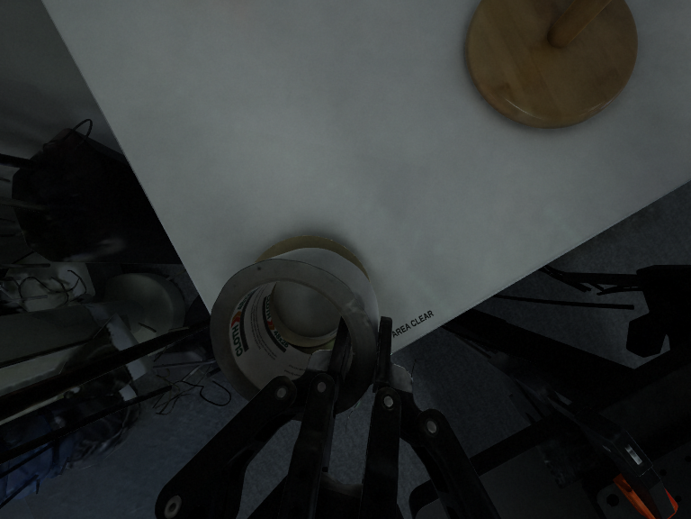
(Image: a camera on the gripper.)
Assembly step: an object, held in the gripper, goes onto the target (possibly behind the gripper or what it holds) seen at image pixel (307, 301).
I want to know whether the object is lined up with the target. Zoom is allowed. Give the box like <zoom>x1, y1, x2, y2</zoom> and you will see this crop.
<zoom>210, 170, 460, 420</zoom>
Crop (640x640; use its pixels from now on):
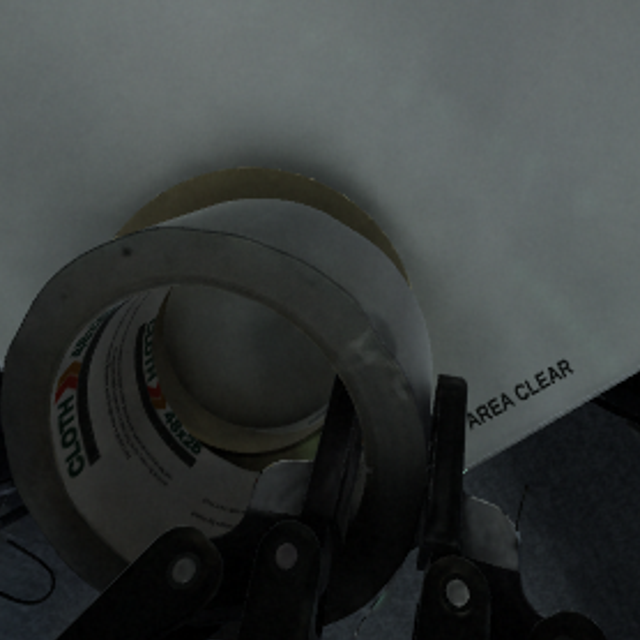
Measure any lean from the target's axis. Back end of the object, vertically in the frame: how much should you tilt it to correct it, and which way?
12.3°, up
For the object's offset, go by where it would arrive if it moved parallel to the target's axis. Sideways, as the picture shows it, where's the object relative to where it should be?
Too far right
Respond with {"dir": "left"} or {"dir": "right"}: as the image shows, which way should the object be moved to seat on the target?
{"dir": "left"}
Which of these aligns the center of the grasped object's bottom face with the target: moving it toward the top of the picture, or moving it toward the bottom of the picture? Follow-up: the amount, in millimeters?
5 mm up
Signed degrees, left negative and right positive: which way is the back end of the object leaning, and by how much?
-9.1°
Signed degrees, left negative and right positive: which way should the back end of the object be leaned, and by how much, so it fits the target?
+9.1°
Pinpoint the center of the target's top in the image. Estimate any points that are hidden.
(249, 336)
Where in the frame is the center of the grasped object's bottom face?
(266, 361)
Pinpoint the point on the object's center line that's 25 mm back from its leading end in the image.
(238, 398)
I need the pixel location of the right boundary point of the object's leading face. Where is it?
(432, 372)
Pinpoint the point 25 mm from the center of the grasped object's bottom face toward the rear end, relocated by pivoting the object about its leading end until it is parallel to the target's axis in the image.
(252, 379)
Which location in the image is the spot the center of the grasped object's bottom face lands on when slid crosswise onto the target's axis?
(239, 344)
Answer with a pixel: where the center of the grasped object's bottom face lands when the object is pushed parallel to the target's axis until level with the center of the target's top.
(274, 351)
